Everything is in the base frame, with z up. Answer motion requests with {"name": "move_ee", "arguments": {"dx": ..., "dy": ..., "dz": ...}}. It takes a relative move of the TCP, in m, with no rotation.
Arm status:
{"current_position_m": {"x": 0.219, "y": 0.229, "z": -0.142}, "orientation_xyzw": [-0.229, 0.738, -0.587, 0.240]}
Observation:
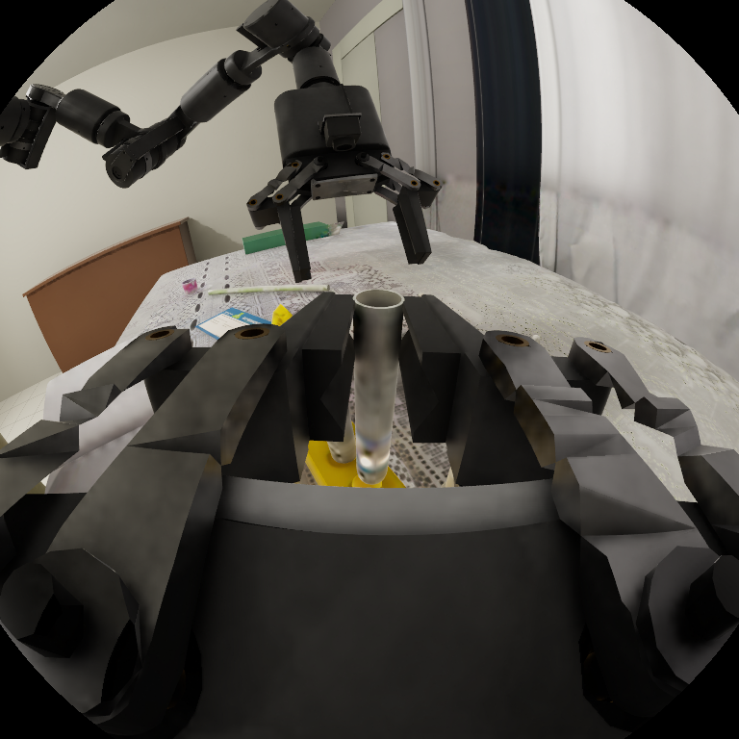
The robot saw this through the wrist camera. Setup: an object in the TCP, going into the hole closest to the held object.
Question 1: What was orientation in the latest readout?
[-0.229, 0.738, -0.587, 0.240]

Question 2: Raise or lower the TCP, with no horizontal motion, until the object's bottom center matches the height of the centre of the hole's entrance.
{"name": "move_ee", "arguments": {"dx": 0.000, "dy": 0.000, "dz": -0.012}}
